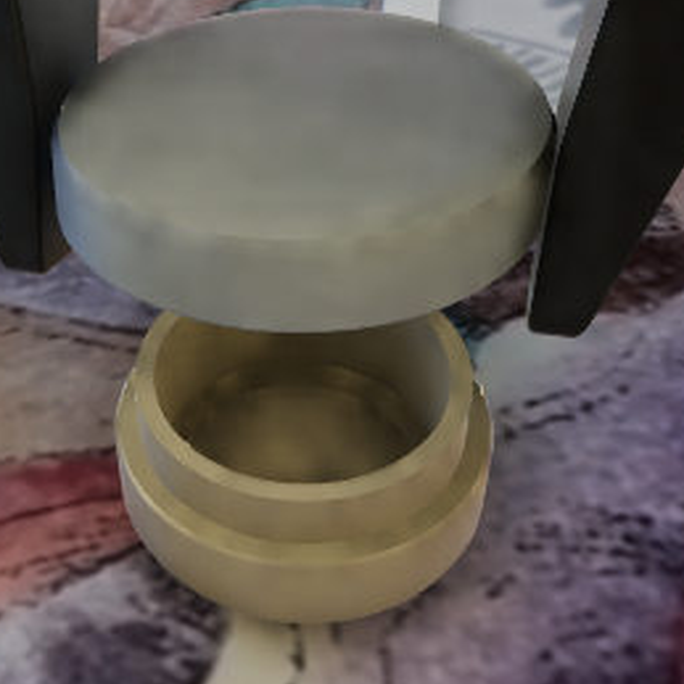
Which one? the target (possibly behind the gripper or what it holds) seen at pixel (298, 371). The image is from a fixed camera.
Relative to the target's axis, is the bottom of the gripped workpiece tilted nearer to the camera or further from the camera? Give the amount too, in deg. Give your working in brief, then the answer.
If it were straight, the gripped workpiece would be seen about 50° from end-on
It's seen about 58° from end-on
Its back end leans 58 - 50 = 8° further from the camera, so its bottom points nearer to the camera
Final answer: Nearer, 8°
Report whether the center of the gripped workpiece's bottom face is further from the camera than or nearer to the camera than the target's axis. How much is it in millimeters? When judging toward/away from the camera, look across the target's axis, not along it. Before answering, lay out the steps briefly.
Bottom at (290, 193), target at (298, 371)
Gap along the axis ≈ 29.3 mm
Pushed straight on, it lands at (287, 418)
Its miss has a component of 48.1 px nearer to the camera
Scale that way ≈ 7.33 px/mm
Offset = 48.1 / 7.33 = 6.6 mm
Final answer: Nearer, 6.6 mm
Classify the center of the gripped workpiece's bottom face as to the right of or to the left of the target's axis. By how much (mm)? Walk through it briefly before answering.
Bottom at (290, 193), target at (298, 371)
Gap along the axis ≈ 29.3 mm
Pushed straight on, it lands at (287, 418)
Its miss has a component of 10.4 px to the left
Scale that way ≈ 10.19 px/mm
Offset = 10.4 / 10.19 = 1.0 mm
Final answer: Left, 1.0 mm
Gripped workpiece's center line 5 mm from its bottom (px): (292, 141)
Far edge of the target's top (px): (300, 259)
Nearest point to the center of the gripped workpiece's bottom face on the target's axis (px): (303, 144)
